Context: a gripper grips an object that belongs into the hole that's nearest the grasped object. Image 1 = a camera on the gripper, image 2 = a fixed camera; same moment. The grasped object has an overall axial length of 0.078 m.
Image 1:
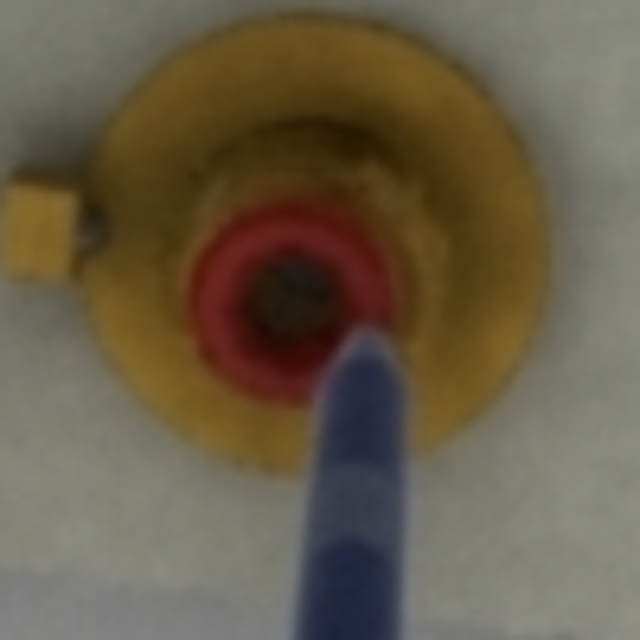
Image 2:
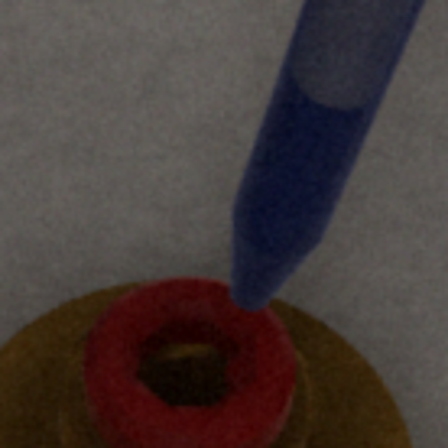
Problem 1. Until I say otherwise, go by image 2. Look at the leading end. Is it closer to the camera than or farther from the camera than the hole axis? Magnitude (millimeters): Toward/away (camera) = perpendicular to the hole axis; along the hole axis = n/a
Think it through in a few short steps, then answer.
Image 2: leading end at x=248, y=295, hole at x=190, y=354
Image 1: leading end at x=367, y=343, hole at x=290, y=310
Let g be the gap along the axis, d the offset away from image 2's camera, and s the offset to the right in image 2
s ≈ 4.5 mm
In image 2 it looks 5.3 mm out along the axis: 0.56 g + 0.83 d - 0.02 s = 5.3
In image 1 it looks 0.1 mm out along the axis: 0.29 g - 0.63 d + 0.72 s = 0.1
Solving: g = 1.3 mm, d = 5.6 mm
Answer: Farther, 5.6 mm
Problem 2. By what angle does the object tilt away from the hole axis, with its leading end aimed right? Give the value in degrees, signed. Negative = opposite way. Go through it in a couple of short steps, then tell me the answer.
Leading end at x=248, y=295
30 mm back along its center line: x=343, y=53
If it were straight, that would be at x=275, y=42
The difference has a component of 68.5 px right
At about 14.33 px/mm, that's 68.5 / 14.33 = 4.8 mm
Its back end leans asin(4.8 / 30) = 9° that way, so its leading end points left
Answer: -9
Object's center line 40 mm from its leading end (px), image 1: x=351, y=578
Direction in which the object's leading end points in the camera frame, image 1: [-0.01, -0.44, 0.90]
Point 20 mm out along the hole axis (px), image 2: x=199, y=203
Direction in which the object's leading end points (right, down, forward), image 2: [-0.18, 0.48, 0.86]
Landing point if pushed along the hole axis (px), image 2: x=247, y=304
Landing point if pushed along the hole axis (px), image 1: x=369, y=339
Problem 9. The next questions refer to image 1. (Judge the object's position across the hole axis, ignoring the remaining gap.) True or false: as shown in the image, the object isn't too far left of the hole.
True
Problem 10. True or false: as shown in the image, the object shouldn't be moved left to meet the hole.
False
